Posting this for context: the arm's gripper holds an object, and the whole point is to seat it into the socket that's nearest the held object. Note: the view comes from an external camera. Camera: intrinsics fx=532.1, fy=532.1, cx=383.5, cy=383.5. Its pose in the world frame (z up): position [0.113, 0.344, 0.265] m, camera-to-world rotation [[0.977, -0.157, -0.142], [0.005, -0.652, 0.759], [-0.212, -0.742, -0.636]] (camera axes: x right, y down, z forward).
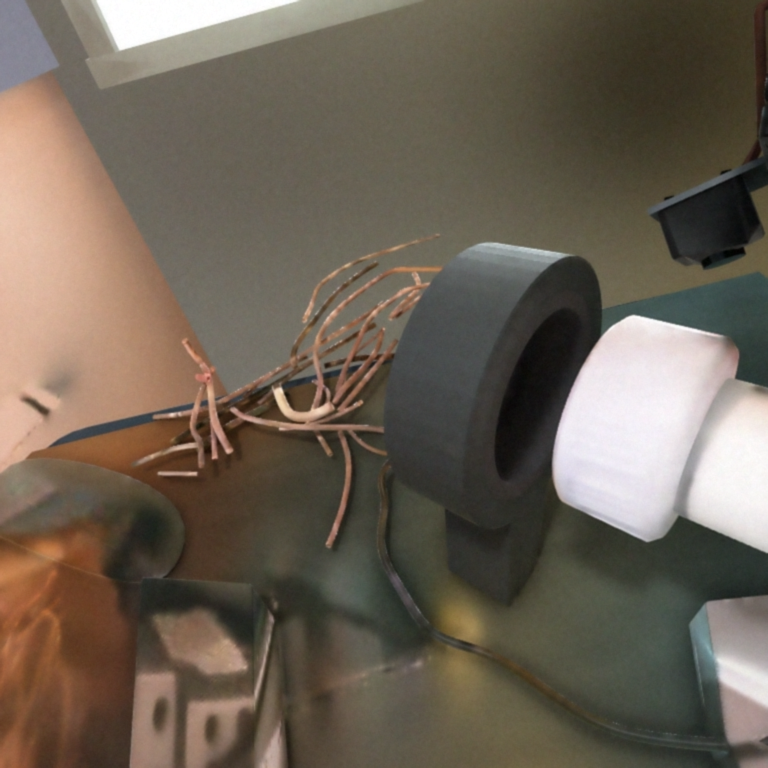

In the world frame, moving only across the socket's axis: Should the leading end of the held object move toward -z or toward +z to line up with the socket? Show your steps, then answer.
Move toward the bottom of the picture ≈ 2.5 mm, along [-0.47, -0.56, -0.68]
Move away from the viewer ≈ 2.2 mm, along [0.43, 0.53, -0.73]
z: 2.5 × -0.68 + 2.2 × -0.73 = -3.3 mm
Final answer: -z
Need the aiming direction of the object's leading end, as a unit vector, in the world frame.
[-0.76, 0.66, 0.00]
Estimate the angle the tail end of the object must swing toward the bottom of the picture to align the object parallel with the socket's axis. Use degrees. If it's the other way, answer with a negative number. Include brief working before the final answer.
Leading end at [596, 409]
30 mm back along its center line: [682, 439]
If it were straight, that would be at [683, 437]
The difference has a component of 1.8 px toward the bottom of the picture
At about 2.96 px/mm, that's 1.8 / 2.96 = 0.6 mm
Its tail end leans asin(0.6 / 30) = 1° that way, so its leading end points toward the top of the picture
Final answer: -1
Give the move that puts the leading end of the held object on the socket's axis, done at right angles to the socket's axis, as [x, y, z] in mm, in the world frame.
[-0.2, -0.3, -3.4]
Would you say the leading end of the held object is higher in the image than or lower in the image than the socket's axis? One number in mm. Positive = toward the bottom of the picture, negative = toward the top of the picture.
-2.5
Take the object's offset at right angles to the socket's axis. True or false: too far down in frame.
False
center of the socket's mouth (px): [543, 398]
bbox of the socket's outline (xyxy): [494, 308, 583, 484]
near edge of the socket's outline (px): [506, 387]
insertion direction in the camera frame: [-0.75, -0.29, 0.59]
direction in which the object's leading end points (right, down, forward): [-0.73, -0.31, 0.60]
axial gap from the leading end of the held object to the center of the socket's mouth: 21.1 mm
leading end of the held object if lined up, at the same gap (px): [595, 416]
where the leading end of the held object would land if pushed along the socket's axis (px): [543, 392]
